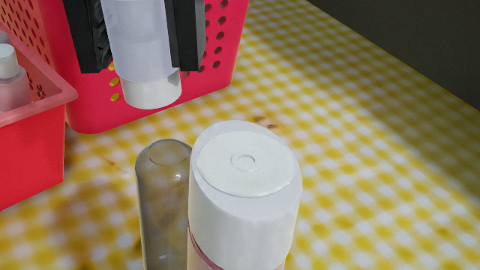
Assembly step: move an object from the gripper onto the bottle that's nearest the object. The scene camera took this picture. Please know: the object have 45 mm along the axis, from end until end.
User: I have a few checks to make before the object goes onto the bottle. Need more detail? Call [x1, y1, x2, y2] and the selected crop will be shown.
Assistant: [10, 0, 250, 240]
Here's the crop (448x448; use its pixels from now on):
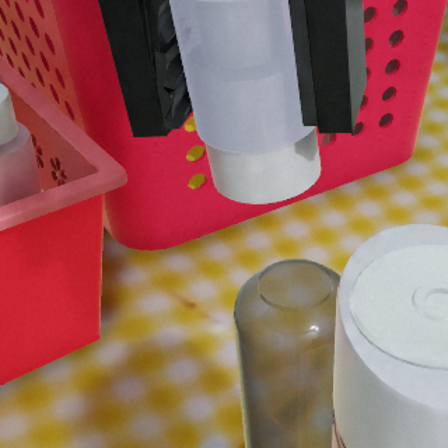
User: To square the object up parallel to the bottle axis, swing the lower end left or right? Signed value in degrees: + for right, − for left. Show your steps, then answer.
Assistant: Lower end at [267, 172]
30 mm back along its center line: [245, 44]
If it were straight, that would be at [261, 44]
The difference has a component of 16.8 px left
At about 5.22 px/mm, that's 16.8 / 5.22 = 3.2 mm
Its top leans asin(3.2 / 30) = 6° that way, so its lower end points right
=> -6
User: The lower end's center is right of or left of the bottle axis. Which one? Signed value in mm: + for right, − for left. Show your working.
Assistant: Lower end at [267, 172], bottle at [295, 282]
Gap along the axis ≈ 32.2 mm
Pushed straight on, it lands at [272, 284]
Its miss has a component of 23.0 px left
Scale that way ≈ 4.21 px/mm
Offset = 23.0 / 4.21 = 5.5 mm
=> -5.5
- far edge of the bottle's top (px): [294, 258]
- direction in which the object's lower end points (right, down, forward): [0.03, 0.78, 0.63]
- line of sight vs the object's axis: 57°
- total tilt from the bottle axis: 6°
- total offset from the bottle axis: 5.5 mm
